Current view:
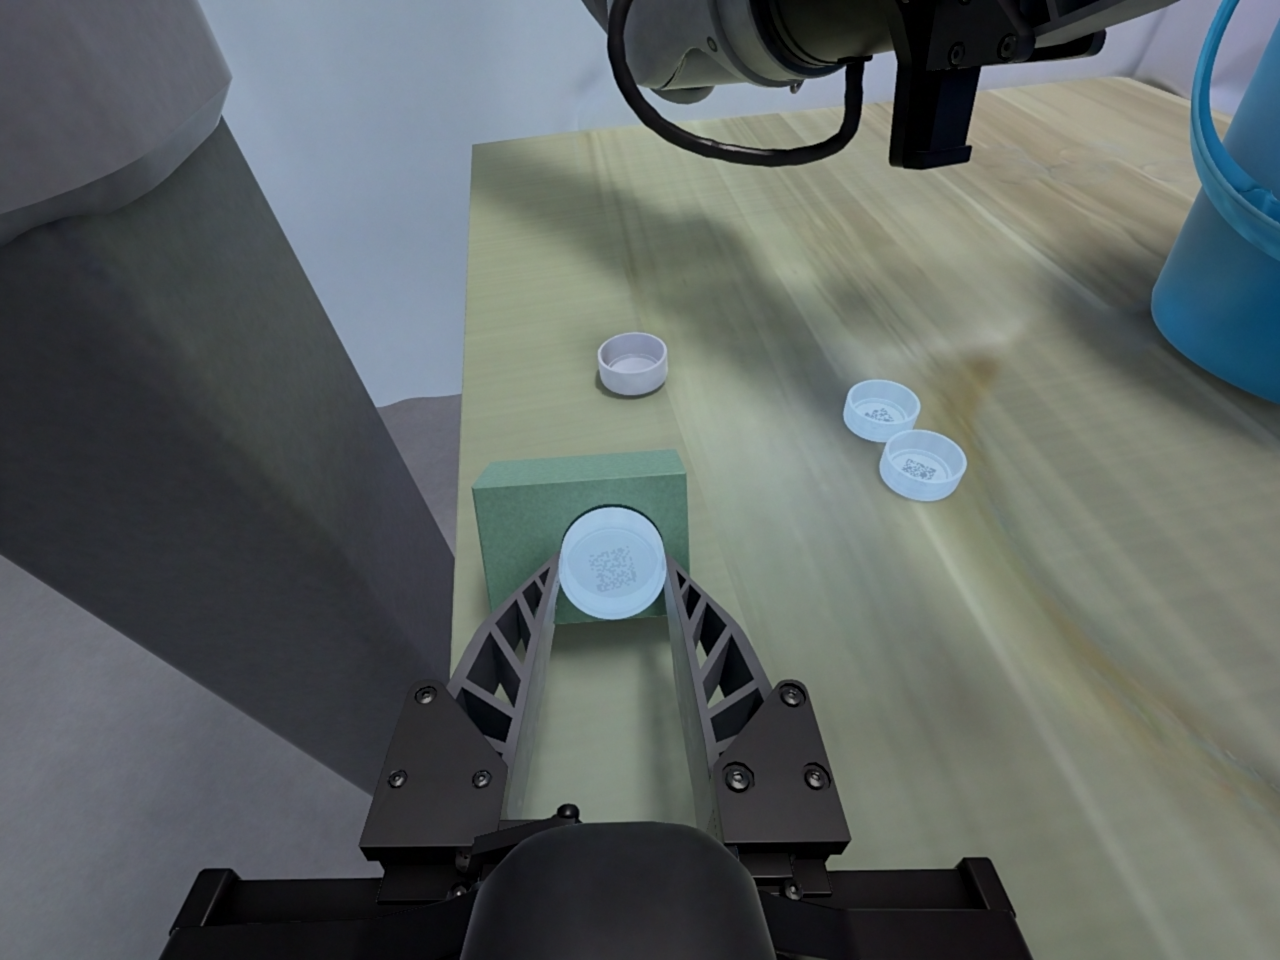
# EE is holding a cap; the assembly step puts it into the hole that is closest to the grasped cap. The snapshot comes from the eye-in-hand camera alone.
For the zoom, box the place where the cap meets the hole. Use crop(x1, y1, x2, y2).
crop(510, 420, 730, 640)
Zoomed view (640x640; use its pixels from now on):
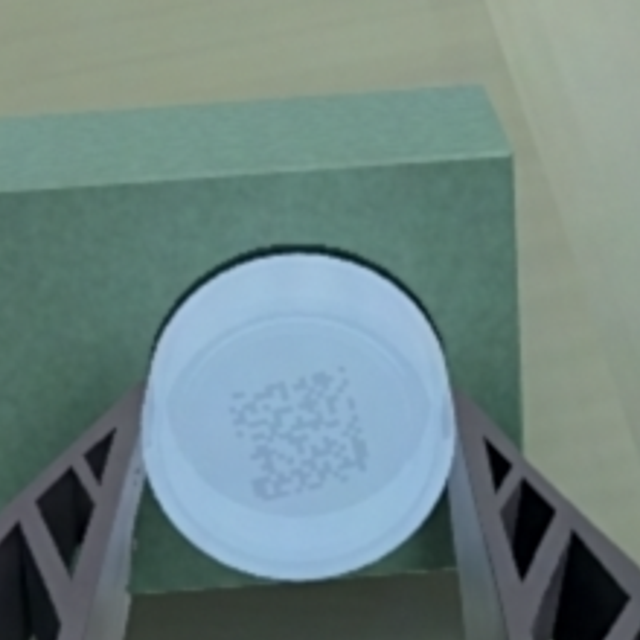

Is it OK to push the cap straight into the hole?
Yes. It's lined up and straight, so guide it straight in.

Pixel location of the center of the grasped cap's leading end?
[298, 394]

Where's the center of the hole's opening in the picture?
[298, 385]

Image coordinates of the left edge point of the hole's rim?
[146, 387]

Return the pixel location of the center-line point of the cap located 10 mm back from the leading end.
[298, 433]

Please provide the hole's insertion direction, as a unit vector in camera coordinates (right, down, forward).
[-0.05, -0.29, 0.96]

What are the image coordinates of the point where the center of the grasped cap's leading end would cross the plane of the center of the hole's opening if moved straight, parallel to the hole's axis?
[298, 386]

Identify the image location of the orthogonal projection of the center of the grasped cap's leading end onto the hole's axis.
[298, 393]

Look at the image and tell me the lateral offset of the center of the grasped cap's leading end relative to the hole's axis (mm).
0.2 mm
